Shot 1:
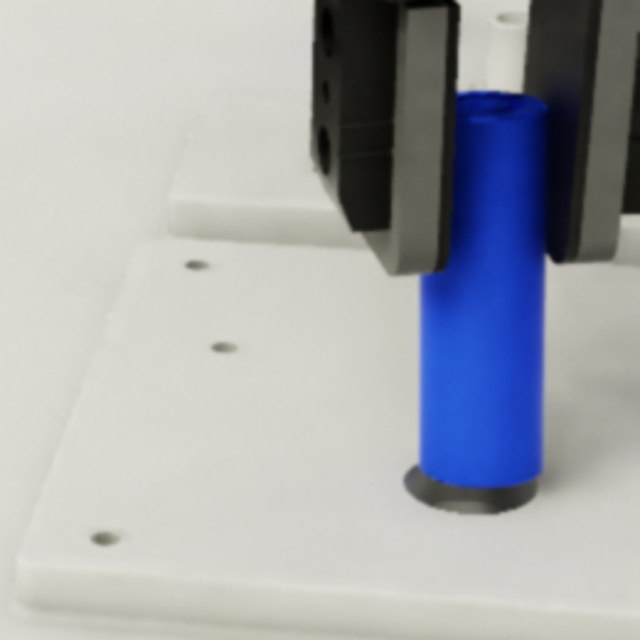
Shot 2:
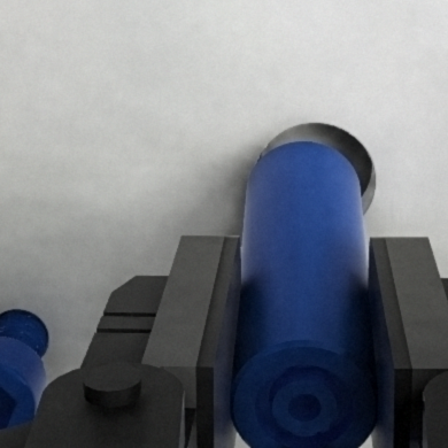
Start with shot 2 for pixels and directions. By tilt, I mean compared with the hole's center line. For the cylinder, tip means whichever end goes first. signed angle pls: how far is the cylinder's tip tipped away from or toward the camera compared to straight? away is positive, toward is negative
-8°
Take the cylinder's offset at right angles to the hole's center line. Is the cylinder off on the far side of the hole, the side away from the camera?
Yes
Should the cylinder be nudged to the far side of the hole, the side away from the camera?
No
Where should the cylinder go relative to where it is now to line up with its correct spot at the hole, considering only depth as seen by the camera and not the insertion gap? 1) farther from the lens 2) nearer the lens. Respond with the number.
2
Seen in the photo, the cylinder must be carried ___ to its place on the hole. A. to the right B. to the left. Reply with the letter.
A
